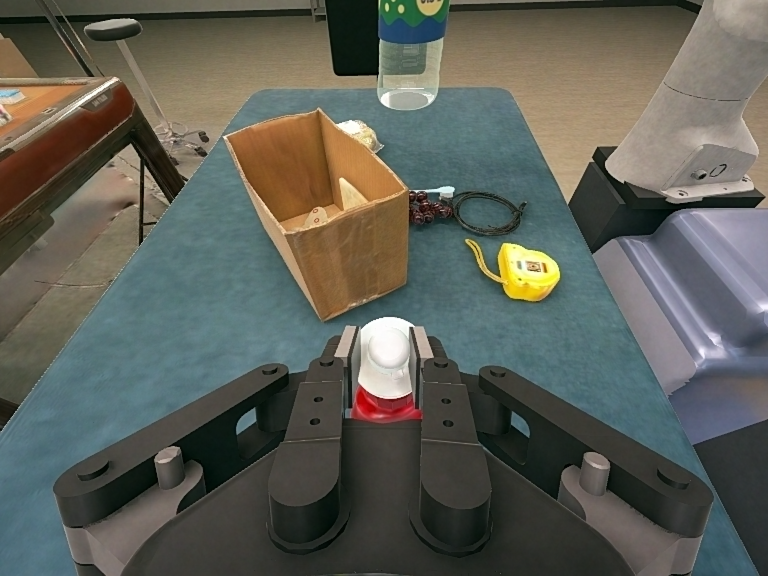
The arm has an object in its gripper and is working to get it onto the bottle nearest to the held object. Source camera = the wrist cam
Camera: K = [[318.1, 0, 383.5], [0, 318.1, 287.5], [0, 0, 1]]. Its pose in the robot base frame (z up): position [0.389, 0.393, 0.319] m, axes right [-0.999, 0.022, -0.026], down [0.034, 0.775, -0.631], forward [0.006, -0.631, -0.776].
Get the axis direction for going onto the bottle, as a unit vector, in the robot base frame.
[0.00, 0.00, -1.00]
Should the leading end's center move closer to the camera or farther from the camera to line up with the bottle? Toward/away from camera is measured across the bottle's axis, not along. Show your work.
Leading end at [389, 359], bottle at [390, 373]
Gap along the axis ≈ 28.0 mm
Pushed straight on, it lands at [390, 379]
Its miss has a component of 6.0 px closer to the camera
Scale that way ≈ 1.49 px/mm
Offset = 6.0 / 1.49 = 4.0 mm
So: farther
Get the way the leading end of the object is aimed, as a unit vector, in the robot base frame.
[-0.01, -0.28, -0.96]
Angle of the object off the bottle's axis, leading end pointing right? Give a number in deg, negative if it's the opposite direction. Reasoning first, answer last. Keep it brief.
Leading end at [389, 359]
30 mm back along its center line: [389, 348]
If it were straight, that would be at [389, 332]
The difference has a component of 0.5 px left
At about 2.06 px/mm, that's 0.5 / 2.06 = 0.2 mm
Its tail end leans asin(0.2 / 30) = 0° that way
So: 0
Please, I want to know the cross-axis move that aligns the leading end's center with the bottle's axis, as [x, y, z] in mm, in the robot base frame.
[-0.3, -4.0, 0.0]
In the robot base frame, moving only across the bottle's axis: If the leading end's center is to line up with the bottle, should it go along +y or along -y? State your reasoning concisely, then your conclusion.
Move right ≈ 0.3 mm, along [-1.00, 0.01, 0.00]
Move farther from the camera ≈ 4.0 mm, along [-0.01, -1.00, 0.00]
y: 0.3 × 0.01 + 4.0 × -1.0 = -4.0 mm
So: -y
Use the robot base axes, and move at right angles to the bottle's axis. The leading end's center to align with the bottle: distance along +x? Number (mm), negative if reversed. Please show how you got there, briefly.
Move right ≈ 0.3 mm, along [-1.00, 0.01, 0.00]
Move farther from the camera ≈ 4.0 mm, along [-0.01, -1.00, 0.00]
x: 0.3 × -1.0 + 4.0 × -0.01 = -0.3 mm
So: -0.3
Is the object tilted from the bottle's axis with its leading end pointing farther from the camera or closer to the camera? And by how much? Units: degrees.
16° farther
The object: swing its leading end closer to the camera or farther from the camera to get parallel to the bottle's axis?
closer
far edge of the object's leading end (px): [389, 324]
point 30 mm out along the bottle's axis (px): [390, 351]
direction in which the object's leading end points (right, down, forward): [0.03, 0.39, 0.92]
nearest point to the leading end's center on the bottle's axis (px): [390, 353]
